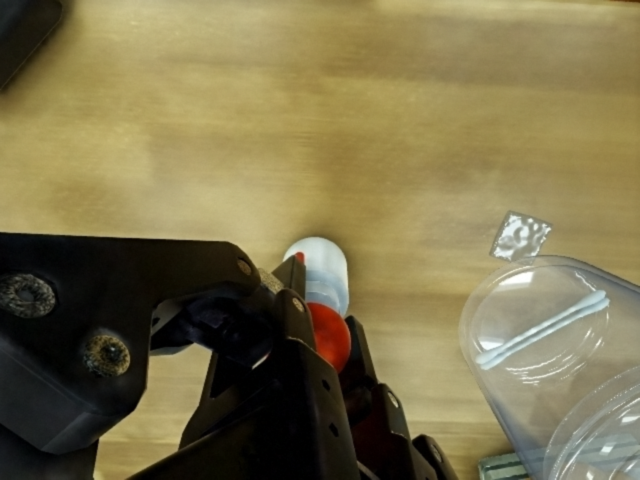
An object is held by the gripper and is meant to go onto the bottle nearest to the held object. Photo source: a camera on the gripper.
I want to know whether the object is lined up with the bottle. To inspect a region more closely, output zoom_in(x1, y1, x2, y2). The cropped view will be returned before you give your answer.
zoom_in(210, 220, 380, 390)
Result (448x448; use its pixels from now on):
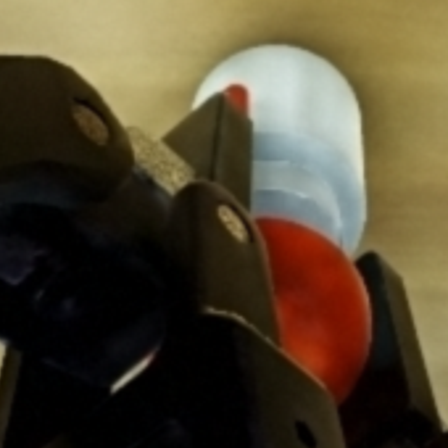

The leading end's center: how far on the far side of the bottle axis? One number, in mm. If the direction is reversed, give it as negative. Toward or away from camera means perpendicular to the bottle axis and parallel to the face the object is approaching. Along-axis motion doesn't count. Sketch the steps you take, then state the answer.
Leading end at (257, 313), bottle at (271, 253)
Gap along the axis ≈ 17.9 mm
Pushed straight on, it lands at (261, 244)
Its miss has a component of 9.2 px closer to the camera
Scale that way ≈ 5.79 px/mm
Offset = 9.2 / 5.79 = 1.6 mm
Answer: -1.6

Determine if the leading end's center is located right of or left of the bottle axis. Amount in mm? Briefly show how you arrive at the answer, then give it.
Leading end at (257, 313), bottle at (271, 253)
Gap along the axis ≈ 17.9 mm
Pushed straight on, it lands at (261, 244)
Its miss has a component of 10.5 px left
Scale that way ≈ 6.58 px/mm
Offset = 10.5 / 6.58 = 1.6 mm
Answer: 1.6 mm left
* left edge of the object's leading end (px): (144, 310)
